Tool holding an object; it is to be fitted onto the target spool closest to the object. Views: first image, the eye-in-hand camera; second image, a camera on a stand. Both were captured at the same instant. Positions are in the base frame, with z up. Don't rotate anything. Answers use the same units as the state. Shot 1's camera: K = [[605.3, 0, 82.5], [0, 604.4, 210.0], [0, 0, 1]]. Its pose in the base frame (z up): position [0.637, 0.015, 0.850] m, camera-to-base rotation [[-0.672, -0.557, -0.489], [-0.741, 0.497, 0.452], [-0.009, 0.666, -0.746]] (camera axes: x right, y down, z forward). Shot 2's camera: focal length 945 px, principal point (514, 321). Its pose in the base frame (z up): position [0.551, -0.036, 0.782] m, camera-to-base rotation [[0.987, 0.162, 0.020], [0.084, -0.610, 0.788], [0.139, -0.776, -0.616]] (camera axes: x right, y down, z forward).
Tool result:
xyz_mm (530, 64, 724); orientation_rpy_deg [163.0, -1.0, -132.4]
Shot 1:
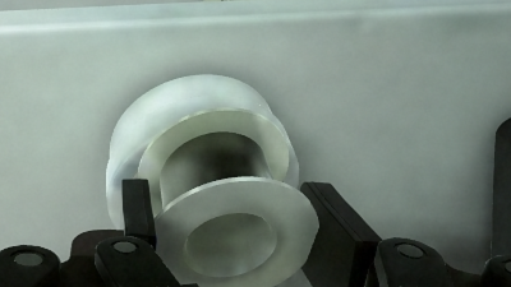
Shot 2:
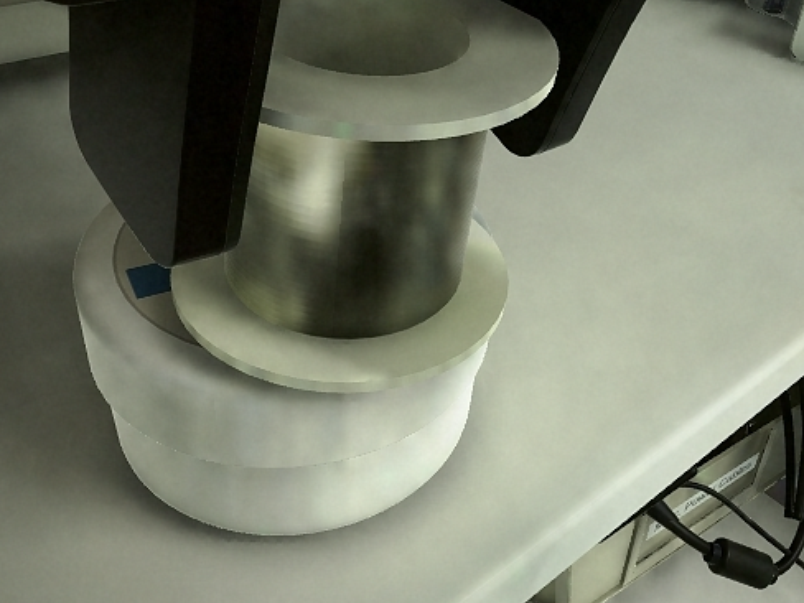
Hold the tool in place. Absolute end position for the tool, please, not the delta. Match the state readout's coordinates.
(530, 64, 724)
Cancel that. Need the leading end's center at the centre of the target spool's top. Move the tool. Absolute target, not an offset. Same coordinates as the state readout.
(521, 73, 722)
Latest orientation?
[163.0, -1.0, -132.4]
